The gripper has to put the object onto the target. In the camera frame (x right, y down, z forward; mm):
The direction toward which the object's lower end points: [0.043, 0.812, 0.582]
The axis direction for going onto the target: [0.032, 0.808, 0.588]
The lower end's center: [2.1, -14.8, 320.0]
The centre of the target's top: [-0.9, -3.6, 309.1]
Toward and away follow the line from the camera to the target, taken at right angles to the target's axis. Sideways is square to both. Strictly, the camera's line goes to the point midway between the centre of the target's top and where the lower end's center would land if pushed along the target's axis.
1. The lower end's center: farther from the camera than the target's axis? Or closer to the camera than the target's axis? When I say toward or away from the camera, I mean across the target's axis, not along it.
farther
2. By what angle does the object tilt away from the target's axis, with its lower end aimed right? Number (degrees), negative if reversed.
0.6
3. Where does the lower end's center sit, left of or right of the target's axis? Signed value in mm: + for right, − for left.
3.5
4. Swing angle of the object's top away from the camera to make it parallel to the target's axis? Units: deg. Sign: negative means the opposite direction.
-0.4
